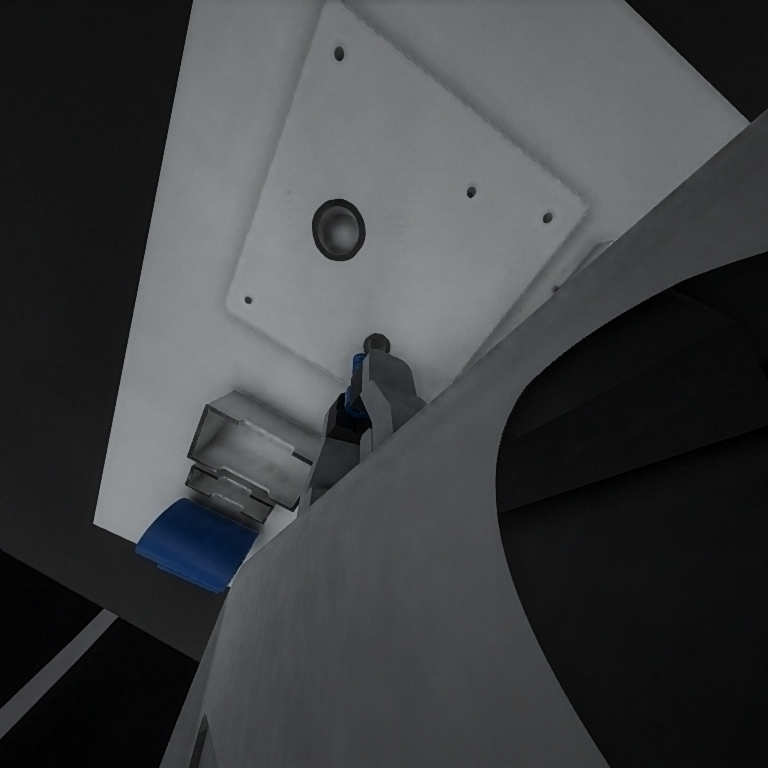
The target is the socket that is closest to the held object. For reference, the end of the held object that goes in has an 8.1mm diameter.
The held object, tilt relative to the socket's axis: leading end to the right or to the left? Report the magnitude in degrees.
Can't tell exactly from this view: somewhere between 25° left and 38° right. I'd look again from closer, or from another side.

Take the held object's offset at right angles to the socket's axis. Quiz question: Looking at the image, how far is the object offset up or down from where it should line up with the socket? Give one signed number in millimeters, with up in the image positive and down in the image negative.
-5 mm

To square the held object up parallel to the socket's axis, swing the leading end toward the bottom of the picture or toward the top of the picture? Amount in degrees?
Can't tell exactly from this view: probably between 27° up and 36° down. I'd look again from closer, or from another side.

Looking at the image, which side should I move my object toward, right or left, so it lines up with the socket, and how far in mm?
Right, 7 mm

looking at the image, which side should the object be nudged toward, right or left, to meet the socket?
right
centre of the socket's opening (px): (376, 347)
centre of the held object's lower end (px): (361, 359)
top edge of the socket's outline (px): (376, 337)
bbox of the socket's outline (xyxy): [367, 337, 385, 356]
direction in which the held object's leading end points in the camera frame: [-0.06, -0.72, 0.69]

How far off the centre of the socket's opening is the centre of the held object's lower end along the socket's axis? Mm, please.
Hard to tell from nearly end-on: roughly 0 to 10 mm. A look from the side would settle it.
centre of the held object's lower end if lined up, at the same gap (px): (375, 348)
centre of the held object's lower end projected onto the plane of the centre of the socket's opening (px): (363, 357)
